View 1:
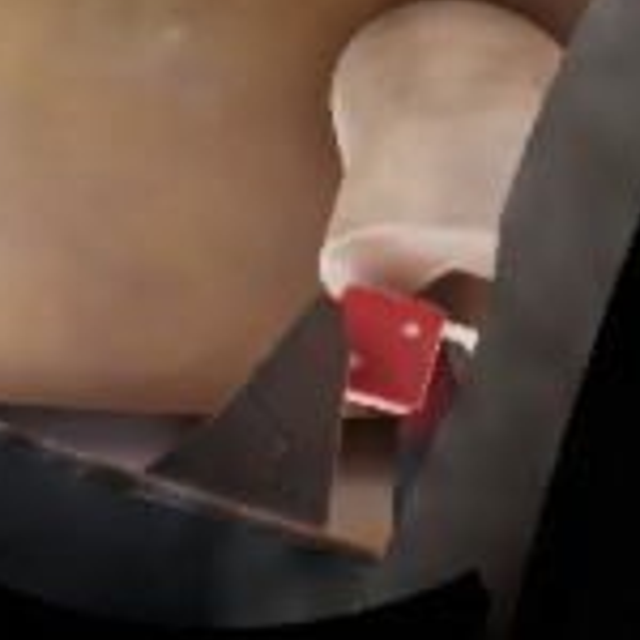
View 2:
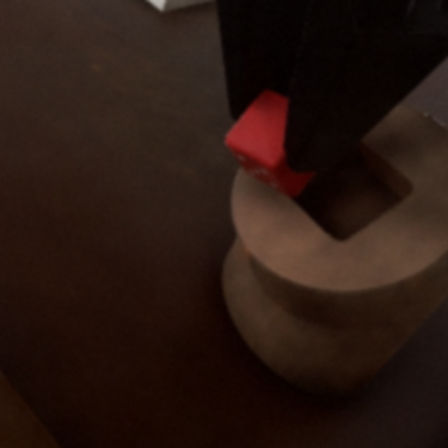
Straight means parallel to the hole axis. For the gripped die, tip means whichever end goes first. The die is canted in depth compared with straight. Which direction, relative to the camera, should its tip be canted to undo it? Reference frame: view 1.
Away from the camera
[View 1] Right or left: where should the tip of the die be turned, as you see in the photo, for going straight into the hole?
left
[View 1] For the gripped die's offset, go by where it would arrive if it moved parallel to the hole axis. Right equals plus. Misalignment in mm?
-13 mm
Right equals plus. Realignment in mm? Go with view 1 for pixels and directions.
13 mm
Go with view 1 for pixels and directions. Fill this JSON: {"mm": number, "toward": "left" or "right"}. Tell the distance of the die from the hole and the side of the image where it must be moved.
{"mm": 13, "toward": "right"}
